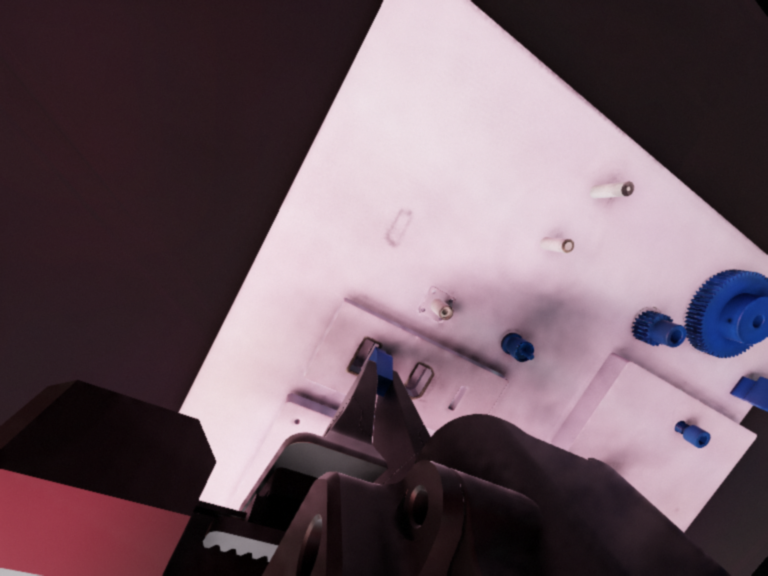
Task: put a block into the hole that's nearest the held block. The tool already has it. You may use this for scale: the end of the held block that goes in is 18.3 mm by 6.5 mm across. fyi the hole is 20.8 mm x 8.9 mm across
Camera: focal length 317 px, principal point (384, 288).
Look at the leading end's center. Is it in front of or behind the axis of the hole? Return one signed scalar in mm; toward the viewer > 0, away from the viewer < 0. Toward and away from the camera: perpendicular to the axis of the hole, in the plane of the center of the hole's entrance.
-4.1
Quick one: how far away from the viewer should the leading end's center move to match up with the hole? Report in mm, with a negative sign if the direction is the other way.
-4.1
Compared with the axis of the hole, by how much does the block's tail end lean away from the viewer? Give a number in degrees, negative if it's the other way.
-0.8
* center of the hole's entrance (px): (364, 357)
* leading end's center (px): (372, 362)
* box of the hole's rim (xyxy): [348, 338, 379, 375]
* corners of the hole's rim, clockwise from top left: (366, 338), (379, 345), (362, 375), (348, 369)
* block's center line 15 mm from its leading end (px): (376, 374)
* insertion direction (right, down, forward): [-0.17, -0.22, 0.96]
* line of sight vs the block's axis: 26.2 deg
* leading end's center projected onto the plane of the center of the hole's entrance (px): (372, 361)
